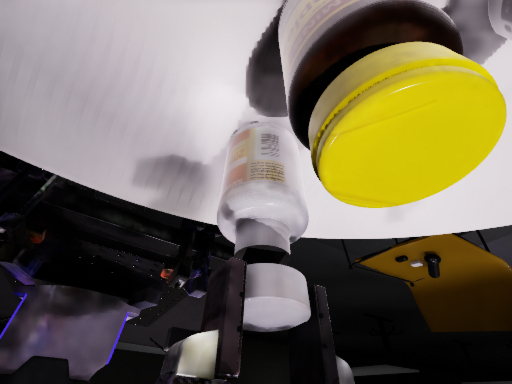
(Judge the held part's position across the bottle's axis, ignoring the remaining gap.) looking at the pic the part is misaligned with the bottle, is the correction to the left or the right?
to the left
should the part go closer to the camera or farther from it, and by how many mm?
farther from the camera, 7 mm
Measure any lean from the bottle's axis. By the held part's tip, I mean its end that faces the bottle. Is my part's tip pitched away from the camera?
Yes.
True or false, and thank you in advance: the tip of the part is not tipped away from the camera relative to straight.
False
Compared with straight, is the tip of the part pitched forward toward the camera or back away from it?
The tip is pitched back away from the camera.
